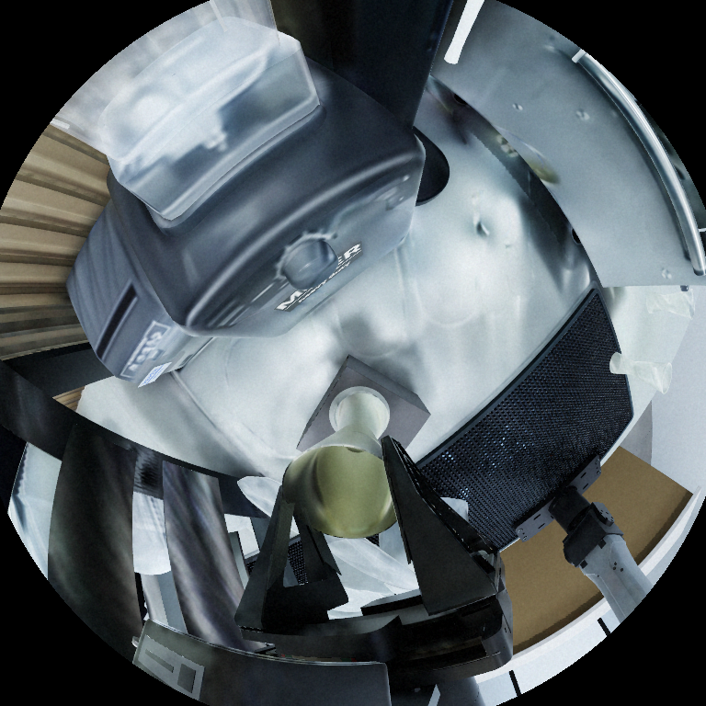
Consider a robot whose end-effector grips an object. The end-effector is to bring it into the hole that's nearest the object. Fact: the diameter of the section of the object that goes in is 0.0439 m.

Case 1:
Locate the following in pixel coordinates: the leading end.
[361, 418]
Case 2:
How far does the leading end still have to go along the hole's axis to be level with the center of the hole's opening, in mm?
23 mm
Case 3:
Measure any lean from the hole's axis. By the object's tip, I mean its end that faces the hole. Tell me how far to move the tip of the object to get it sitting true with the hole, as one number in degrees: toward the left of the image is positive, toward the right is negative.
6°
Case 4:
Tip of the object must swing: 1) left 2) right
1
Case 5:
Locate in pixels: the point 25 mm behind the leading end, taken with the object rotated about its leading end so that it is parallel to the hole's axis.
[362, 431]
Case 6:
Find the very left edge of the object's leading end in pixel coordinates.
[335, 417]
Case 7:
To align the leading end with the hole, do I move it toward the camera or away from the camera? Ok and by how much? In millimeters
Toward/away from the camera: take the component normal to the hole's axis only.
7 mm away
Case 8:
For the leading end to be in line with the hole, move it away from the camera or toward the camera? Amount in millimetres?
7 mm away
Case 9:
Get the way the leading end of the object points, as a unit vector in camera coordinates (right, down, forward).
[0.13, -0.17, 0.98]
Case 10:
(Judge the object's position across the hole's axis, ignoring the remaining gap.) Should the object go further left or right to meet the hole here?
left
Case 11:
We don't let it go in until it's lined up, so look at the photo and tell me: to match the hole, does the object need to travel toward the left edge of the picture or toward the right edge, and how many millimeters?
Toward the left edge, 2 mm
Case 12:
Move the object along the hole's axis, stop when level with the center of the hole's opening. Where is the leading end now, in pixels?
[361, 408]
